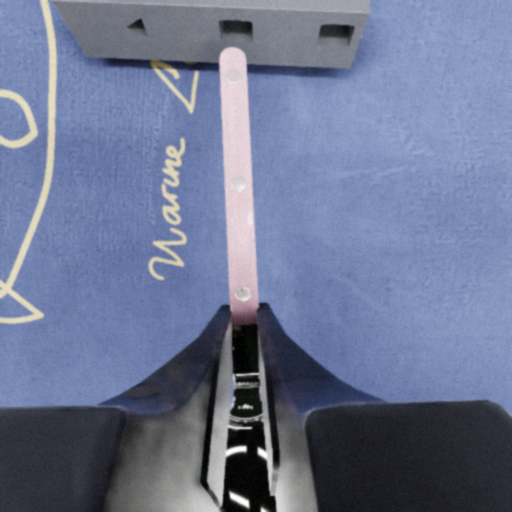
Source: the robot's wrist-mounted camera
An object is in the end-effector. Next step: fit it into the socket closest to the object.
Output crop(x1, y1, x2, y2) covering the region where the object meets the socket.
crop(120, 0, 300, 180)
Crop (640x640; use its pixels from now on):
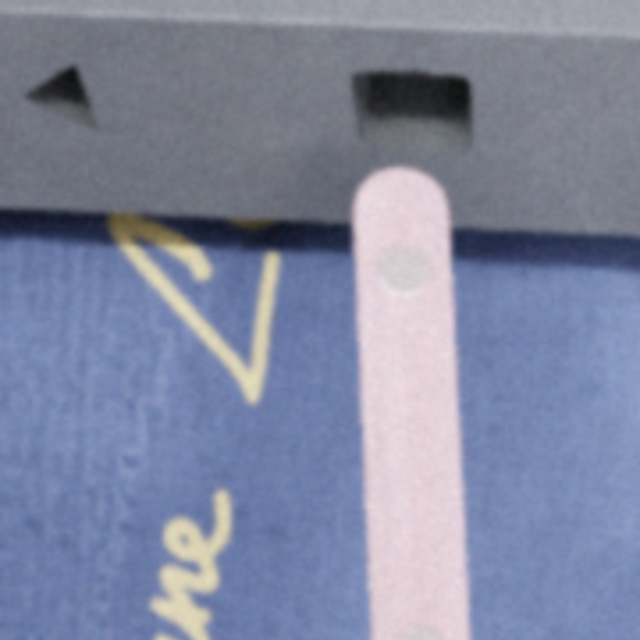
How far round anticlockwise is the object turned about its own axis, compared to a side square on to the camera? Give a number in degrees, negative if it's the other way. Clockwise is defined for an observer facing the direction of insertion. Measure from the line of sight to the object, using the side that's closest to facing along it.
-3
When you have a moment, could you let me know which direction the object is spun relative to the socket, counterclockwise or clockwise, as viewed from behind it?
Clockwise
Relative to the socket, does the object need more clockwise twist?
No.
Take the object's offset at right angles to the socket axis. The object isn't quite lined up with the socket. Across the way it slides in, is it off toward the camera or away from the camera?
toward
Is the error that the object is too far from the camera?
No
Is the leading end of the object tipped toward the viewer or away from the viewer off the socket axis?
toward
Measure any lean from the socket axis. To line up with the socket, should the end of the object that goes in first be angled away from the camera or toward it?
away
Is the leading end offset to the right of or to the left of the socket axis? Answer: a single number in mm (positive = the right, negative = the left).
-1.0
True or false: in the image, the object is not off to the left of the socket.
False
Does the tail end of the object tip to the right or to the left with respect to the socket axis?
right
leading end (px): (399, 185)
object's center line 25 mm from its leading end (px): (407, 385)
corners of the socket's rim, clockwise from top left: (349, 69), (470, 74), (472, 153), (360, 148)
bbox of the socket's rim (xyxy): [349, 69, 472, 153]
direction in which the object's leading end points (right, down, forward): [-0.05, -1.00, 0.06]
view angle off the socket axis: 44 degrees
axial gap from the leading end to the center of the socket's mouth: 19.4 mm
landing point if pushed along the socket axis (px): (411, 54)
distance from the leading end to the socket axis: 8.4 mm
